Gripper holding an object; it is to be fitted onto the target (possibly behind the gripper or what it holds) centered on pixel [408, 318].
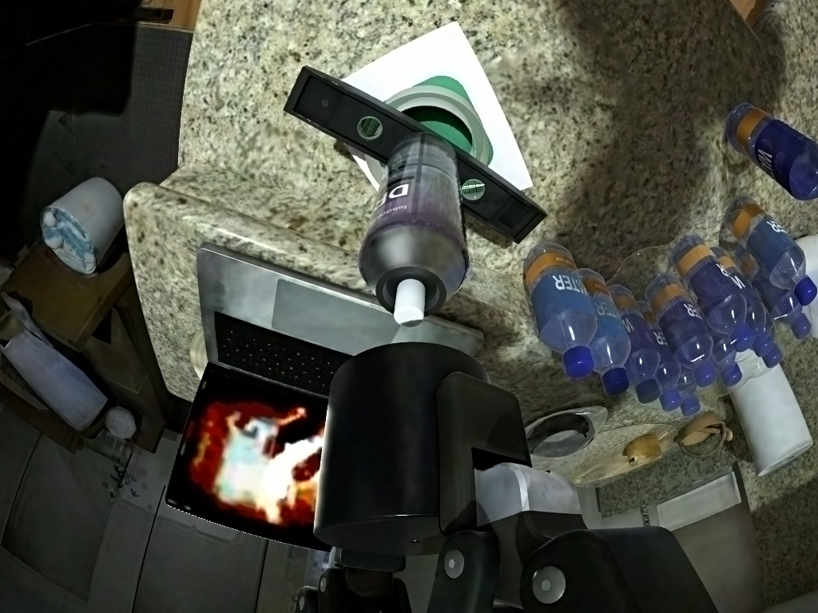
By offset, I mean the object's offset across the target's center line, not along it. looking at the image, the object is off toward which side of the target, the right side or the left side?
the right side
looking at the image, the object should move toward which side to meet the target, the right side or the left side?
the left side
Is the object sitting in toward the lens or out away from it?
in
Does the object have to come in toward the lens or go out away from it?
out
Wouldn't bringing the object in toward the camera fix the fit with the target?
No
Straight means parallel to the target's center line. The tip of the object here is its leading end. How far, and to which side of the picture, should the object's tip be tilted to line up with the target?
5° to the right
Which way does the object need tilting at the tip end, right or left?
Right
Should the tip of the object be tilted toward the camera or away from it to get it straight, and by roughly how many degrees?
Toward the camera, 5°
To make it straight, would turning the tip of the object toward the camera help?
Yes
